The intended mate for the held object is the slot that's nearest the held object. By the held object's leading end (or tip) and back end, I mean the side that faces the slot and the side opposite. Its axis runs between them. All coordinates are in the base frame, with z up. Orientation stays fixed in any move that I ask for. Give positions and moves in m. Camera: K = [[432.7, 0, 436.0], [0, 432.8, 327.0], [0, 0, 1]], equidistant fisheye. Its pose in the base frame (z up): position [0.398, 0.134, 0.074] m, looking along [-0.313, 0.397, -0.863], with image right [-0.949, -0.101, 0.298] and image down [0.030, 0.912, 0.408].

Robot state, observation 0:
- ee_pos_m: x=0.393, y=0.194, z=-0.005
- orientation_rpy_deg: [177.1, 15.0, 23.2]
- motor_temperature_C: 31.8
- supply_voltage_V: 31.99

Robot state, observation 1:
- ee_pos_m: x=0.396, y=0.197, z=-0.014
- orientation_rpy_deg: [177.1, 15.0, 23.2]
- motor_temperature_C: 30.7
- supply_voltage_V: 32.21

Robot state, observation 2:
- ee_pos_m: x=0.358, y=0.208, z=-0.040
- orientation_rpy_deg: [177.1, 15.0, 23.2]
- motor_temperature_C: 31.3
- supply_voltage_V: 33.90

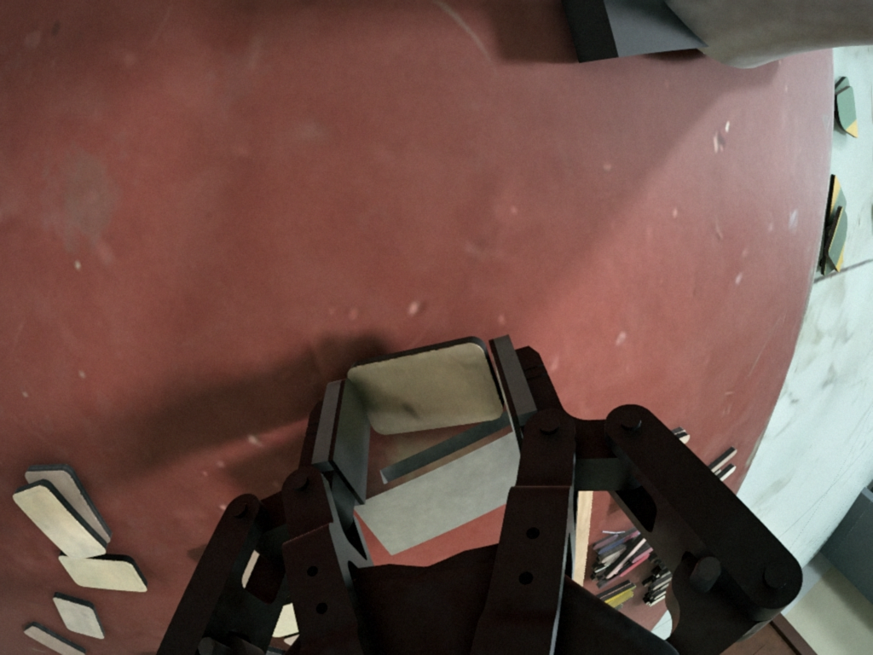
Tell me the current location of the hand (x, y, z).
x=0.358, y=0.208, z=-0.040
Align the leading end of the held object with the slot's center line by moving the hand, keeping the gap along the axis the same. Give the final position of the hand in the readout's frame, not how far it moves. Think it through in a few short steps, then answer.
Now at x=0.358, y=0.208, z=-0.040
Move by x=0.000, y=0.000, z=0.007
x: 0.358 + 0.000 = 0.358
y: 0.208 + 0.000 = 0.208
z: -0.040 + 0.007 = -0.033
Answer: x=0.358, y=0.208, z=-0.033
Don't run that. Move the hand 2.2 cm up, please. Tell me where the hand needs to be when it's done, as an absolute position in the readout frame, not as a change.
x=0.358, y=0.208, z=-0.018
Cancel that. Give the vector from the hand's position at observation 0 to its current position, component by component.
x=-0.035, y=0.014, z=-0.035
